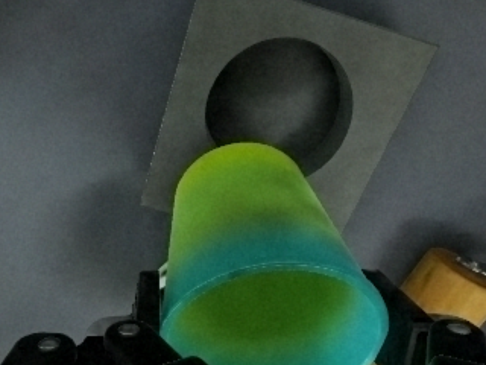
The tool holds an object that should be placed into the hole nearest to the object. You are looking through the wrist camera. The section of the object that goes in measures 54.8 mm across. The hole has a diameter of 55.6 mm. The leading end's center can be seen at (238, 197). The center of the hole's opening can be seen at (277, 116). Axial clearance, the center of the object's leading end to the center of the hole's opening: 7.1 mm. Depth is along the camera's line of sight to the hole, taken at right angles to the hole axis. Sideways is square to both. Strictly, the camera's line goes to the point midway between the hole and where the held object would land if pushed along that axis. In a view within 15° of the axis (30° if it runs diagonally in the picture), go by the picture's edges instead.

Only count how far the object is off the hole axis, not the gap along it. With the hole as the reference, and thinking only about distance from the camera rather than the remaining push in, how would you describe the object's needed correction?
Closer to the camera

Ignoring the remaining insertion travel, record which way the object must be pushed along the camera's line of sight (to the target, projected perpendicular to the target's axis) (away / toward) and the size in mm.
Toward, 23 mm

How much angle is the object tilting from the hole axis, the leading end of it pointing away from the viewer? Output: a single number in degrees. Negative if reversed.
-13

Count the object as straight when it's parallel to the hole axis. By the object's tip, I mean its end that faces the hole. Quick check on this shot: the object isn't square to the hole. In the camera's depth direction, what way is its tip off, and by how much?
Toward the camera, 13°
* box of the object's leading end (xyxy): [175, 140, 302, 245]
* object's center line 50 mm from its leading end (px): (257, 285)
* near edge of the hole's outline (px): (255, 43)
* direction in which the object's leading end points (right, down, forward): [0.00, -0.67, 0.74]
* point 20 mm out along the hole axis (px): (285, 130)
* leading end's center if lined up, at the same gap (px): (280, 121)
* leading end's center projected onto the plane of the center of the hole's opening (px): (237, 191)
